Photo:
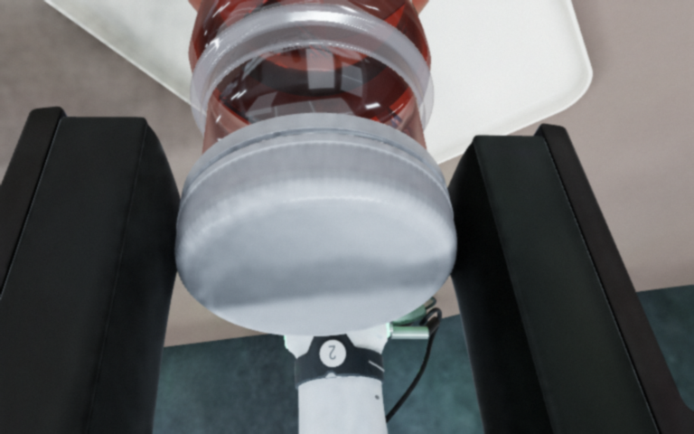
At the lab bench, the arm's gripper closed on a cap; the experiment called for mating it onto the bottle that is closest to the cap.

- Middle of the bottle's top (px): (317, 180)
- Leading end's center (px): (317, 214)
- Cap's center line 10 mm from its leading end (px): (319, 269)
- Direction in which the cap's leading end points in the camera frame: [-0.07, -0.78, 0.62]
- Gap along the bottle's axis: 5.0 mm
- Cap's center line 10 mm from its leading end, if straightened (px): (318, 273)

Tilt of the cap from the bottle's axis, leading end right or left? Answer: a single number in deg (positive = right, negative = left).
-1

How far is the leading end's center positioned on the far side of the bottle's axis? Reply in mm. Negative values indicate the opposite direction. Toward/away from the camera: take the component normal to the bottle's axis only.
2.1

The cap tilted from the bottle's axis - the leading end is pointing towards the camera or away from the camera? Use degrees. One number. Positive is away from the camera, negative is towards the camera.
7

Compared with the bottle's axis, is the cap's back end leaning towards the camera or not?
Yes
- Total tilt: 7 degrees
